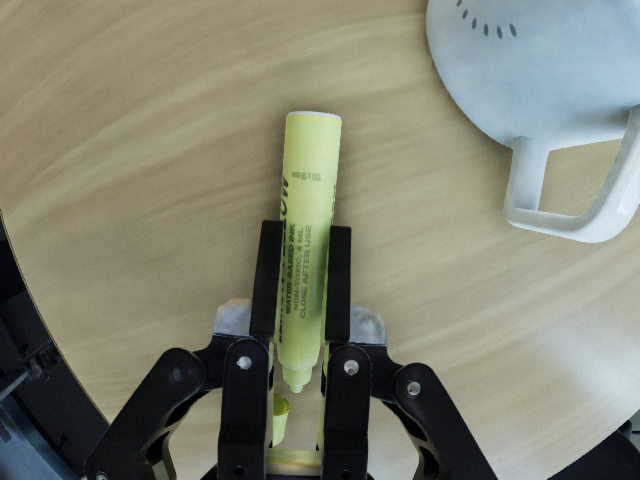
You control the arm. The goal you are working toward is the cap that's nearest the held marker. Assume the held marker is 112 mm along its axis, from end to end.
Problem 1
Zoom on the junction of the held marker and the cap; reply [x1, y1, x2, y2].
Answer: [230, 340, 350, 460]
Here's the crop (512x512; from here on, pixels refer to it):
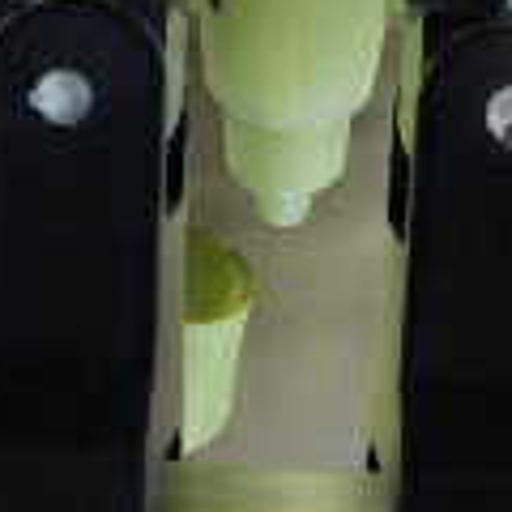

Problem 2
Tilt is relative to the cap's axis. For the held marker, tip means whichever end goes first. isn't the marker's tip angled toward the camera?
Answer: no

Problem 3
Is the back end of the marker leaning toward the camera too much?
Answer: Yes

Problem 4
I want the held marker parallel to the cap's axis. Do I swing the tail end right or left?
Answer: right

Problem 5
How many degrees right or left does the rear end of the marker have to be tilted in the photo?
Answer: 11° right.

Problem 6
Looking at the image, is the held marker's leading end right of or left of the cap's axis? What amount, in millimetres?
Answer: 8 mm right

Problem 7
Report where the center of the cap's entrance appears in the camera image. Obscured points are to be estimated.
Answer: (183, 271)

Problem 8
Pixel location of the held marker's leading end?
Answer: (281, 223)

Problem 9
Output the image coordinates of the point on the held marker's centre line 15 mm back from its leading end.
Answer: (287, 112)

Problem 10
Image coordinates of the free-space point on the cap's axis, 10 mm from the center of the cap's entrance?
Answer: (201, 206)

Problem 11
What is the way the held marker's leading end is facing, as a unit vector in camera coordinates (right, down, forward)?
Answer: [-0.08, 0.97, 0.25]

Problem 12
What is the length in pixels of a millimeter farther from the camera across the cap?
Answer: 6.1

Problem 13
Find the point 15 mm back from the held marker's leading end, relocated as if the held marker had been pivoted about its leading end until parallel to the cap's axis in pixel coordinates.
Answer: (316, 114)

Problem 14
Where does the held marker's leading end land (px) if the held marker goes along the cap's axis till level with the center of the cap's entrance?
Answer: (258, 296)
